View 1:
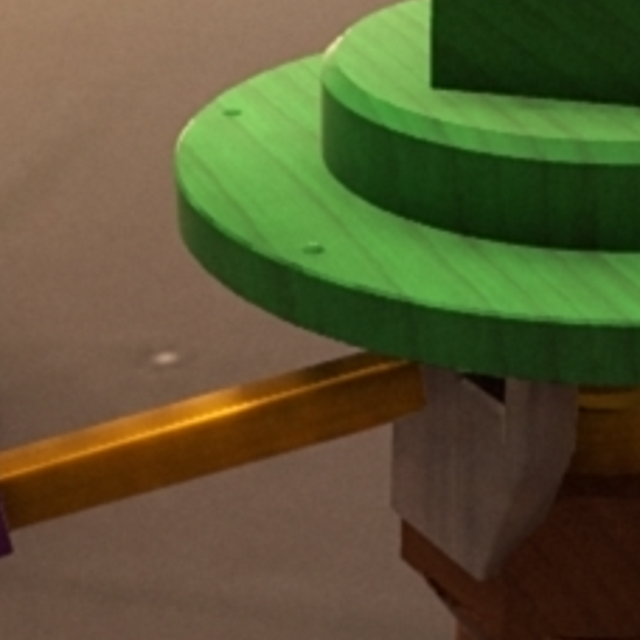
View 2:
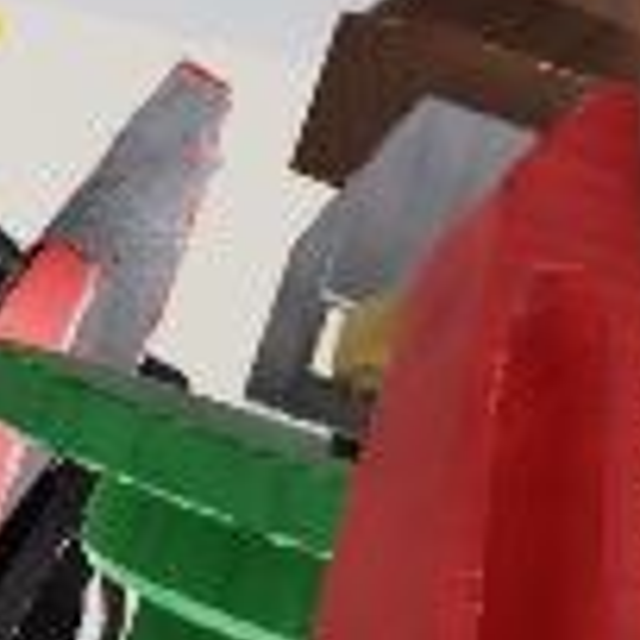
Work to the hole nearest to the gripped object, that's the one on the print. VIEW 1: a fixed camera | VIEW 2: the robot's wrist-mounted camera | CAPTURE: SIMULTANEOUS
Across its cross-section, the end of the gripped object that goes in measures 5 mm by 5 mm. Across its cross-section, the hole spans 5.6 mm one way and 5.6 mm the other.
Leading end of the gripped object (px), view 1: [421, 375]
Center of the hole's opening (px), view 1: [481, 361]
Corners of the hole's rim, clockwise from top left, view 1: [461, 313], [503, 341], [501, 409], [459, 380]
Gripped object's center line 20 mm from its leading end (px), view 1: [175, 444]
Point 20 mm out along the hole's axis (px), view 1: [259, 418]
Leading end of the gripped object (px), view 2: [354, 350]
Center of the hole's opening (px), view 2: [349, 349]
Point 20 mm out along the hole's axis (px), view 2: [348, 350]
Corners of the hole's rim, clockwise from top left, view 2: [324, 298], [398, 324], [373, 401], [299, 375]
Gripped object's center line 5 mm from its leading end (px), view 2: [375, 344]
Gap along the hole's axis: 5.4 mm
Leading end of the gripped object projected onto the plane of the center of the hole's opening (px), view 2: [354, 350]
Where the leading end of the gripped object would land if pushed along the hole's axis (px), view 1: [478, 360]
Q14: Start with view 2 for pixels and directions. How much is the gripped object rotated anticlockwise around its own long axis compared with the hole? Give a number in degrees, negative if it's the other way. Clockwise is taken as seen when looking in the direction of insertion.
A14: 4
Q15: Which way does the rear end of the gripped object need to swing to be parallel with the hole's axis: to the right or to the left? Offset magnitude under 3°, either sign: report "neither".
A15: Left
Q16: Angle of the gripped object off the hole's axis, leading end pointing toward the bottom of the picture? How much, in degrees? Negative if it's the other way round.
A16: 5
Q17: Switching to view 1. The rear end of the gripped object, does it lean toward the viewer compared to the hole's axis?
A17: No
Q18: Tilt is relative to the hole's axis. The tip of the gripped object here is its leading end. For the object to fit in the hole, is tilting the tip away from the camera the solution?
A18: Yes
